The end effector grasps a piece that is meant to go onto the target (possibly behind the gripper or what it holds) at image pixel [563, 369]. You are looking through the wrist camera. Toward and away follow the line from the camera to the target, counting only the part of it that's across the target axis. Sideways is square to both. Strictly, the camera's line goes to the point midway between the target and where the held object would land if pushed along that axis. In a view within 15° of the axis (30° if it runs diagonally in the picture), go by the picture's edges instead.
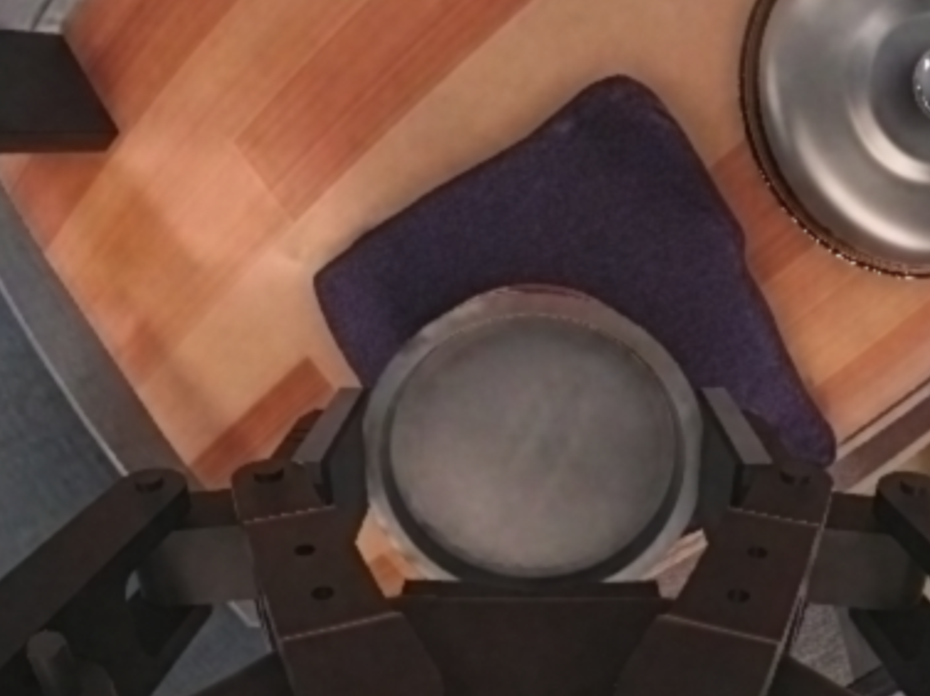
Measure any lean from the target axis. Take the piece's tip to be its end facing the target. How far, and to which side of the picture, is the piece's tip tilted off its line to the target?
8° to the left
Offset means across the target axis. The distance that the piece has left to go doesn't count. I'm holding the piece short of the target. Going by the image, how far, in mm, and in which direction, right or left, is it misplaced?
1.2 mm, left
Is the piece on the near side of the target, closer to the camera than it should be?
No
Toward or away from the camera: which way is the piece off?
Away from the camera
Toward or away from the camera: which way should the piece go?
Toward the camera
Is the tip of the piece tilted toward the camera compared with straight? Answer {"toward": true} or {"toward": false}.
{"toward": false}
